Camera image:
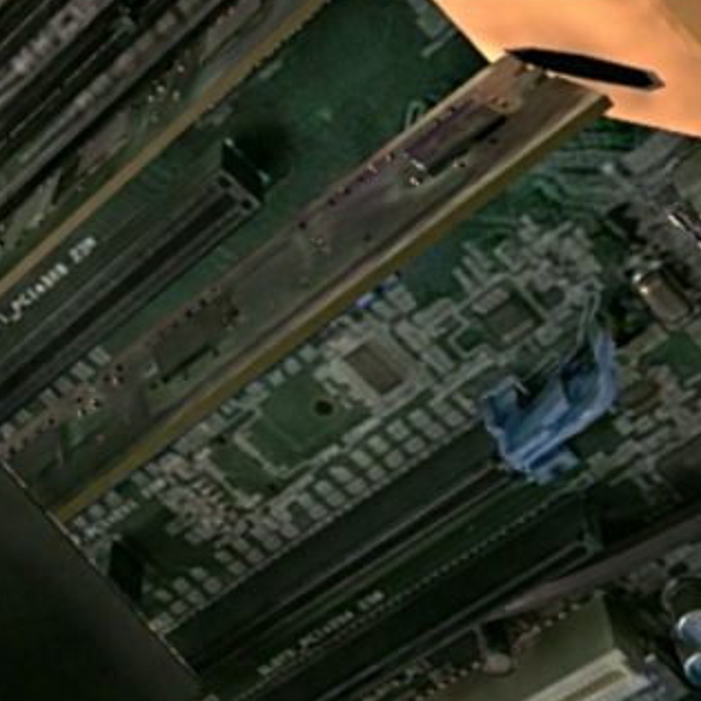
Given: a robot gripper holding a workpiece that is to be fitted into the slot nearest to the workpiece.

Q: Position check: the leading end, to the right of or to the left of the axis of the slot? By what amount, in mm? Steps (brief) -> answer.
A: Leading end at (553, 77), slot at (575, 65)
Gap along the axis ≈ 2.1 mm
Pushed straight in, it lands at (568, 61)
Its miss has a component of 7.8 px to the left
Scale that way ≈ 9.55 px/mm
Offset = 7.8 / 9.55 = 0.8 mm
So: left, 0.8 mm
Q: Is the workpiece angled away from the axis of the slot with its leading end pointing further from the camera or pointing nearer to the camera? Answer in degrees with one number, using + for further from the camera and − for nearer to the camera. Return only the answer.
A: -3
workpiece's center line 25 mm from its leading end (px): (362, 224)
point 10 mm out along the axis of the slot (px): (506, 136)
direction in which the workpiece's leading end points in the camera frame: [0.77, -0.61, -0.18]
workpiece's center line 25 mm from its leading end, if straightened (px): (385, 248)
